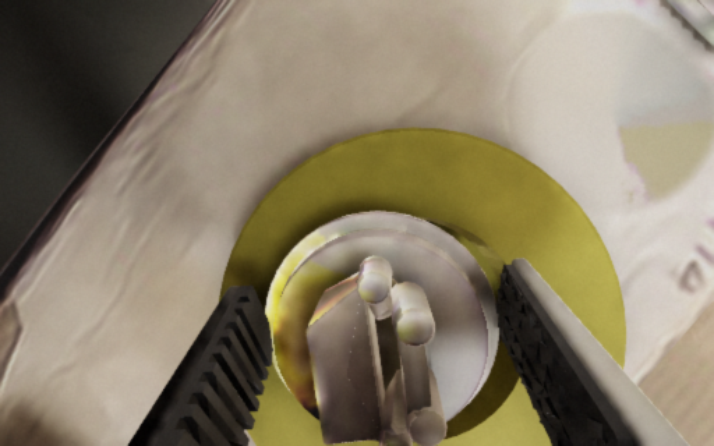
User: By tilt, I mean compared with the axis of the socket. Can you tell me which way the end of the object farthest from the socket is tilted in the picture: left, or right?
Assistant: Left

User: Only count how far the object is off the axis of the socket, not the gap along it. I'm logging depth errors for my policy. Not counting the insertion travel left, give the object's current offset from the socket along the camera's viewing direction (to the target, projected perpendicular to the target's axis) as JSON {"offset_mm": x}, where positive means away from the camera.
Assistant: {"offset_mm": -6}

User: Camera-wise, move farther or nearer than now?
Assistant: Farther

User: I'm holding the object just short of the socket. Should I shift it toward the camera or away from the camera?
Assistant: I should shift it away from the camera.

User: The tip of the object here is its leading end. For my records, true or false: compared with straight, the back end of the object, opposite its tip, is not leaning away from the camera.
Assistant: False

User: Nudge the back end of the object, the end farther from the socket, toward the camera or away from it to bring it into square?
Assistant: Toward the camera

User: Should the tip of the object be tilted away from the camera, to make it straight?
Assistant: Yes

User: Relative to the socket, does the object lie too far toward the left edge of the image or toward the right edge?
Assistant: It lies too far toward the left edge.

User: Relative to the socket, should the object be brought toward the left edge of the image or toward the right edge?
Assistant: It should be brought toward the right edge.
